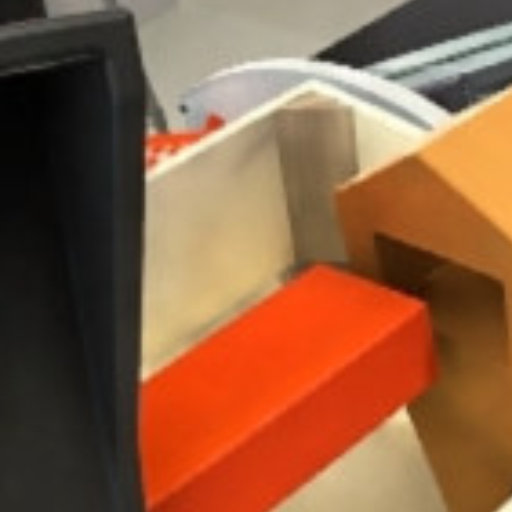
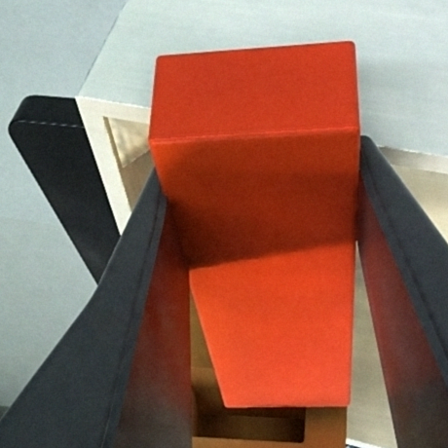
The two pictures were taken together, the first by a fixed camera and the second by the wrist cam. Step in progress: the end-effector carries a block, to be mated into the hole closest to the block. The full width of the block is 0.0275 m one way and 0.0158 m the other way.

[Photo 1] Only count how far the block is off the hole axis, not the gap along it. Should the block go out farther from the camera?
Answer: No
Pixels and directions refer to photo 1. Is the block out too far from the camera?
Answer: Yes
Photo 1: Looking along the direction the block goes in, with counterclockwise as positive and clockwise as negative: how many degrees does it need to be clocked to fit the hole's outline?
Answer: -4°
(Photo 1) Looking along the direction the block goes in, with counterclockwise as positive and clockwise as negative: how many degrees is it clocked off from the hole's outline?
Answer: 4°
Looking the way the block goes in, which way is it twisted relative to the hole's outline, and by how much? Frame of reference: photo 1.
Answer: Counterclockwise, 4°
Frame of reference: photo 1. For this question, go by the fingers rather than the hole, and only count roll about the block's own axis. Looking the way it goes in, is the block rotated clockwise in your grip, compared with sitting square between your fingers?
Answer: Yes
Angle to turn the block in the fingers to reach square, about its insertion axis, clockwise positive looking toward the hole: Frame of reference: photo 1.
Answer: -5°
